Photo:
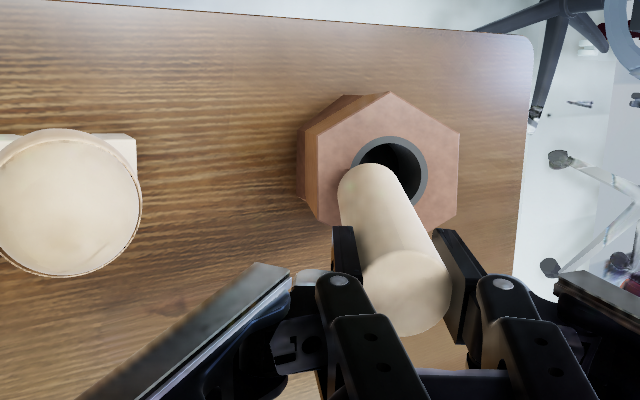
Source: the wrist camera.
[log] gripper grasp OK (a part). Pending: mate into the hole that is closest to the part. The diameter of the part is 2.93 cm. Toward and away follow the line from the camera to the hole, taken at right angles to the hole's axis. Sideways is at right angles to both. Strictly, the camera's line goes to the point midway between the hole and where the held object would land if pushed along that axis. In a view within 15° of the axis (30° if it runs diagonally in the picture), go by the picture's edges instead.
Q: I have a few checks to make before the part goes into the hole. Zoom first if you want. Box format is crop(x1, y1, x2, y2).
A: crop(280, 140, 500, 360)
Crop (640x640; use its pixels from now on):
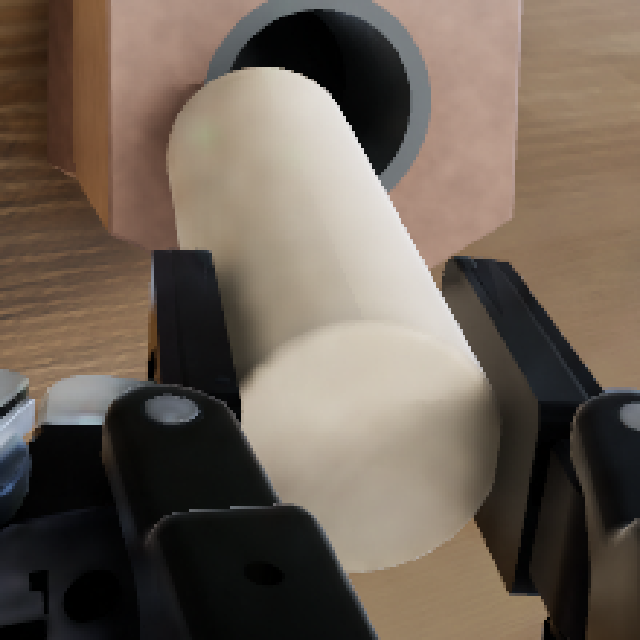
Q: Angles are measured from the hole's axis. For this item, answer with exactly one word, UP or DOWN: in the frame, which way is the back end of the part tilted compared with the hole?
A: DOWN
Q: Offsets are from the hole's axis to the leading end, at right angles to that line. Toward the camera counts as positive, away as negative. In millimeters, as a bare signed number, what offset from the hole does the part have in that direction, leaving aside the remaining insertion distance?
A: 5.7
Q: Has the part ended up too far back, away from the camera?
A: No
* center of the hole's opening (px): [317, 106]
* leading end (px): [258, 153]
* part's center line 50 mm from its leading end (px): [303, 286]
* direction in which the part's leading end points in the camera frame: [-0.02, -0.35, 0.94]
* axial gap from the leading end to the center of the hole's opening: 4.3 mm
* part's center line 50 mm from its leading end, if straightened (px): [347, 216]
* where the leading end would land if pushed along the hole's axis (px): [252, 149]
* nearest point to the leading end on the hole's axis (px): [324, 110]
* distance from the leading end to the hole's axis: 12.6 mm
